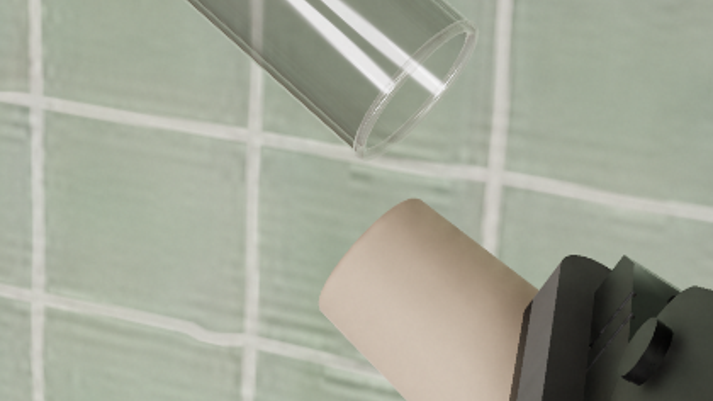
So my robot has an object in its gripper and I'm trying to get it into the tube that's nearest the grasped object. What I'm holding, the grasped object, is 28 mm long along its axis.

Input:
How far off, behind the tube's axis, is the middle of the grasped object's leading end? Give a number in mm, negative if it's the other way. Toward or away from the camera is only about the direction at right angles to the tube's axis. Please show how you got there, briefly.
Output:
Leading end at [367, 252], tube at [420, 94]
Gap along the axis ≈ 10.8 mm
Pushed straight in, it lands at [291, 183]
Its miss has a component of 38.0 px toward the viewer
Scale that way ≈ 2.32 px/mm
Offset = 38.0 / 2.32 = 16.4 mm
Answer: -16.4
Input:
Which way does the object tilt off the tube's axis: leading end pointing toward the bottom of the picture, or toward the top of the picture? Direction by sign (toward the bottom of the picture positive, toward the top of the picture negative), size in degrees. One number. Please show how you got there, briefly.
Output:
Leading end at [367, 252]
10 mm back along its center line: [438, 315]
If it were straight, that would be at [438, 316]
The difference has a component of 0.5 px toward the top of the picture
At about 9.79 px/mm, that's 0.5 / 9.79 = 0.1 mm
Its rear end leans asin(0.1 / 10) = 1° that way, so its leading end points toward the bottom of the picture
Answer: 1
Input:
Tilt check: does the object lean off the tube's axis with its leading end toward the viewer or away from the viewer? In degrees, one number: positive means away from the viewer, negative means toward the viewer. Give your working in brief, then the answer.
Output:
Leading end at [367, 252]
10 mm back along its center line: [438, 315]
If it were straight, that would be at [438, 316]
The difference has a component of 0.2 px toward the viewer
At about 1.66 px/mm, that's 0.2 / 1.66 = 0.1 mm
Its rear end leans asin(0.1 / 10) = 1° that way, so its leading end points away from the viewer
Answer: 1
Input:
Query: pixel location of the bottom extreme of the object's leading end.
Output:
[317, 308]
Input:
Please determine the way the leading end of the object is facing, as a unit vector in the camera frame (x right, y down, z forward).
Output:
[-0.73, -0.66, 0.19]
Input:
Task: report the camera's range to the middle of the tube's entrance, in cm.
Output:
23.4 cm
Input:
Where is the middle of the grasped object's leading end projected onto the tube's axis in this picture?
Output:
[492, 157]
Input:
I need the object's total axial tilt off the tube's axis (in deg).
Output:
1°
